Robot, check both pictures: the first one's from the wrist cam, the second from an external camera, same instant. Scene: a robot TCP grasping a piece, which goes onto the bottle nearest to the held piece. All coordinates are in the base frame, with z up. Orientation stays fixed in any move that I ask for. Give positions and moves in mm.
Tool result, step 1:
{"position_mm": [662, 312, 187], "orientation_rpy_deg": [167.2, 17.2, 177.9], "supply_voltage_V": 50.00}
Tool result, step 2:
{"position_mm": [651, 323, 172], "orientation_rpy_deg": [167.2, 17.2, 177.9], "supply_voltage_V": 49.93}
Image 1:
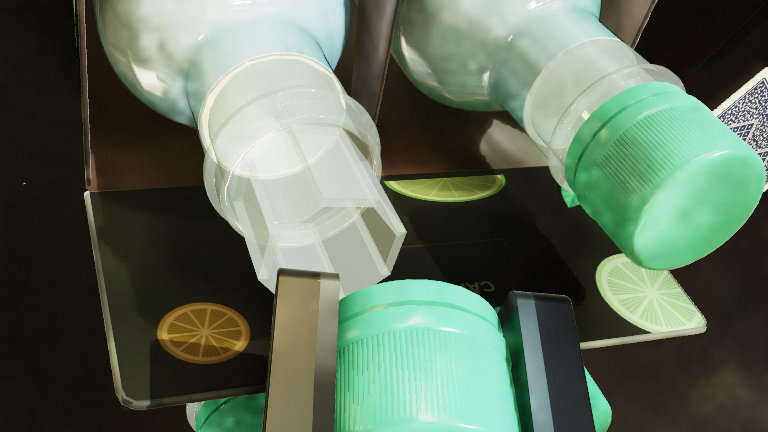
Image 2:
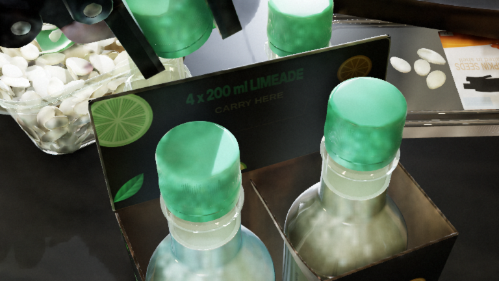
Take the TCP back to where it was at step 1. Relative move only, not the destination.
[11, -11, 15]
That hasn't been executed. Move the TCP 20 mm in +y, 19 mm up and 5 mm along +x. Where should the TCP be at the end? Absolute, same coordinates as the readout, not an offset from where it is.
[656, 343, 191]
